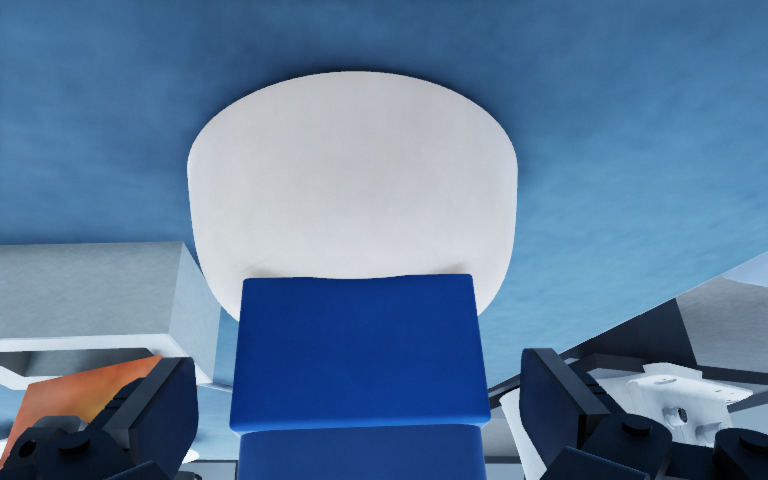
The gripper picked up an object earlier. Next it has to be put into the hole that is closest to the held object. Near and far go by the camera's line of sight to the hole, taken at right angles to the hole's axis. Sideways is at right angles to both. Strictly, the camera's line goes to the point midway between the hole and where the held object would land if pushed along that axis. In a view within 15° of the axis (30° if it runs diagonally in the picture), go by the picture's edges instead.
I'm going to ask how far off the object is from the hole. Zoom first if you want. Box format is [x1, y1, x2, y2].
[0, 90, 390, 480]
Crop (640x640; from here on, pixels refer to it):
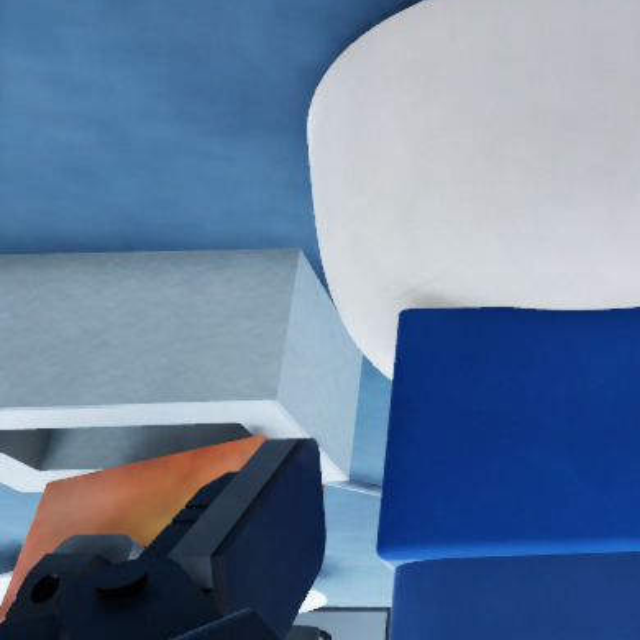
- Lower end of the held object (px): (190, 484)
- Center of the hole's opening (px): (132, 448)
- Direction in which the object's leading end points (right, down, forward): [-0.09, -0.74, 0.66]
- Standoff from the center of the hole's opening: 8 mm
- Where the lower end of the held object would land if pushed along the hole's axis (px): (195, 454)

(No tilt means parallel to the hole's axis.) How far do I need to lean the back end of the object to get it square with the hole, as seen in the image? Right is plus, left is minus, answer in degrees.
3°

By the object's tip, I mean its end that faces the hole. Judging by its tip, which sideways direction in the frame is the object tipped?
Right

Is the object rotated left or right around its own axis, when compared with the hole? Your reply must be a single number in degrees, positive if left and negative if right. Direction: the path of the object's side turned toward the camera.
+15

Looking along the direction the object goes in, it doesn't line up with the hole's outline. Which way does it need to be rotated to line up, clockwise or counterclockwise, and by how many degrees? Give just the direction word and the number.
clockwise 15

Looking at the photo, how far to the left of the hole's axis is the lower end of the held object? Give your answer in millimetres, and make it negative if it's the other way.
-15

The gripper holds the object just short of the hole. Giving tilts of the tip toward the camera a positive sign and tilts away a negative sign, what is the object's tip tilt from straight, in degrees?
-12°

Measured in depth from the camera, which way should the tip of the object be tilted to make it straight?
Toward the camera

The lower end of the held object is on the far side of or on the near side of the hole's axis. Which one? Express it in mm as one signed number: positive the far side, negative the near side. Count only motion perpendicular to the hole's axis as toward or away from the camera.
+1
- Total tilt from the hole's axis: 13°
